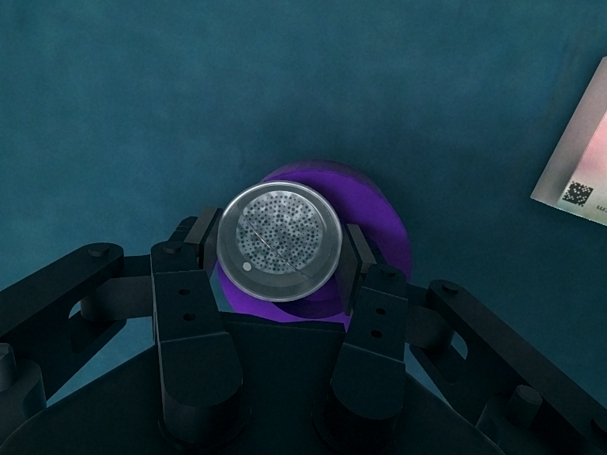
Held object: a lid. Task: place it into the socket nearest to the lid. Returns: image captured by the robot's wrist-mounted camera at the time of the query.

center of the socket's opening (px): [312, 267]
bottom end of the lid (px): [279, 233]
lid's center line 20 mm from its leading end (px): [280, 247]
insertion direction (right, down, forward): [0.08, -0.28, 0.96]
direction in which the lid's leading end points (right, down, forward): [-0.07, -0.26, 0.96]
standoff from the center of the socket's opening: 2.9 mm
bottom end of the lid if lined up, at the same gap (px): [311, 269]
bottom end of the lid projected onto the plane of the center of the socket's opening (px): [280, 231]
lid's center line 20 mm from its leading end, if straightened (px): [272, 249]
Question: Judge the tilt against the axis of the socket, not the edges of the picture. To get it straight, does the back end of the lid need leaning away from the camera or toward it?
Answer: Away from the camera
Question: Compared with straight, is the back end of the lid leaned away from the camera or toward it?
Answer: Toward the camera
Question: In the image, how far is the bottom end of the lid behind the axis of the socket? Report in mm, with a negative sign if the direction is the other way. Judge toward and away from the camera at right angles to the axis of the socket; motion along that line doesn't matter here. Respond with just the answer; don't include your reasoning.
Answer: -12.6
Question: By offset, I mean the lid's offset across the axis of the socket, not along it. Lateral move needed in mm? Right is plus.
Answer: 18.2 mm
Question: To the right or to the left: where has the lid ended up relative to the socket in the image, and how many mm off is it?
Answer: To the left, 18.2 mm
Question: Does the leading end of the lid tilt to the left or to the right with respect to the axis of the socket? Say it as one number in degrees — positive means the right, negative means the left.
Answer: -7.8
